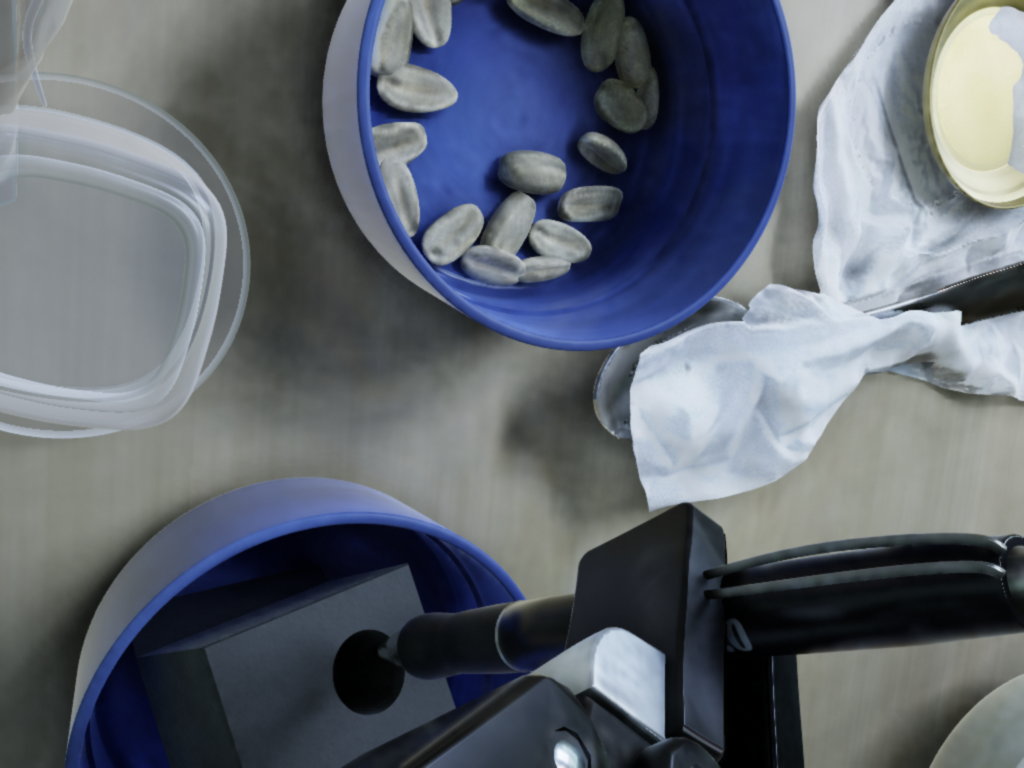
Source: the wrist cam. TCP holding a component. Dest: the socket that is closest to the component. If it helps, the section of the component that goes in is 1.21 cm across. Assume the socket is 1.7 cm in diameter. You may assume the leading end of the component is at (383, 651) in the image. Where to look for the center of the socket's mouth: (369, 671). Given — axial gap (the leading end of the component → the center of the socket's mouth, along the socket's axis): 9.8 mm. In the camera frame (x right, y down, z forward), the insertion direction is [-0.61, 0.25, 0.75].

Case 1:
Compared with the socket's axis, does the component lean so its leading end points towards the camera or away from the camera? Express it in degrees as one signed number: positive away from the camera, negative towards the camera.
1
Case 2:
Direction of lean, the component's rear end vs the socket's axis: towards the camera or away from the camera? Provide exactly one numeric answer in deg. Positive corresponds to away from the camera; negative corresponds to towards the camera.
-1
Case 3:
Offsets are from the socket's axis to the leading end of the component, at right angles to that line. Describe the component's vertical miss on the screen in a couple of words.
Too far up
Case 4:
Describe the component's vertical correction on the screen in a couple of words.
Move it down
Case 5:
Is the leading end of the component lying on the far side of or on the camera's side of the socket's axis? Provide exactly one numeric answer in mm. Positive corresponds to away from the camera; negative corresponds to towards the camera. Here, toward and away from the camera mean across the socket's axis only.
-2
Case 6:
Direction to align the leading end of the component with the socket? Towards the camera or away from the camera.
Away
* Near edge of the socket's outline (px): (332, 675)
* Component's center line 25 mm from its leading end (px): (452, 643)
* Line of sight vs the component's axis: 30°
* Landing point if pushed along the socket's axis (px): (359, 653)
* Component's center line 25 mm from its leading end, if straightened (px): (454, 643)
